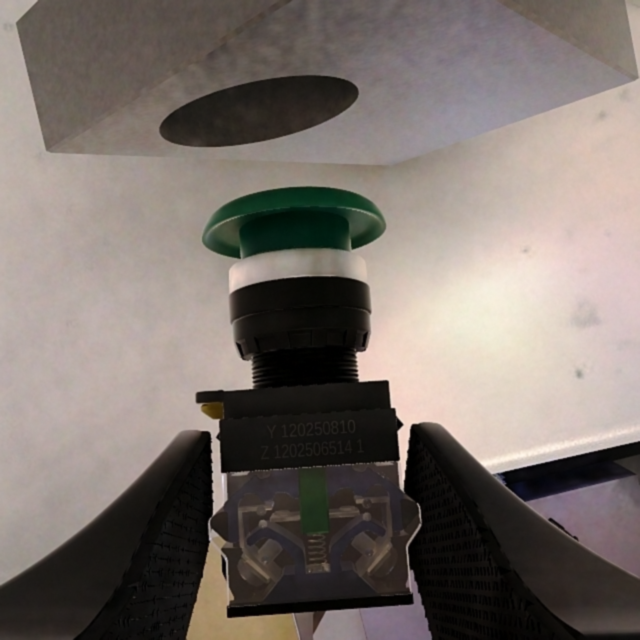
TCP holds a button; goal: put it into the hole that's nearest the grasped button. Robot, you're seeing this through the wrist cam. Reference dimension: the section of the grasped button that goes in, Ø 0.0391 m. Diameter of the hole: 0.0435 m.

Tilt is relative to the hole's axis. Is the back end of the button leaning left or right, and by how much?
Left, 8.3°

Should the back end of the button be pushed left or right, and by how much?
Right, 8.3°

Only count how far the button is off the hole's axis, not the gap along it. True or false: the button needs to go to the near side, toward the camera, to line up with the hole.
False

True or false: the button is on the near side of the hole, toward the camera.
True

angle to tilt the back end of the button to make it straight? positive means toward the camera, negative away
-12.3°

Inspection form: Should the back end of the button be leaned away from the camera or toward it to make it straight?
The back end should be leaned 12.3° away from the camera.
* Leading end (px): (295, 211)
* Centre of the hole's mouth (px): (260, 116)
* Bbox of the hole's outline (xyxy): [159, 75, 358, 147]
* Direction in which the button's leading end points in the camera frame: [-0.07, -0.98, 0.16]
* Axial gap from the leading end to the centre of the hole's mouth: 21.8 mm
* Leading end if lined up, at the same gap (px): (281, 215)
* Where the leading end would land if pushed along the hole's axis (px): (273, 109)
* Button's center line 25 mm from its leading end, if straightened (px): (319, 324)
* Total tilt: 14.8 degrees
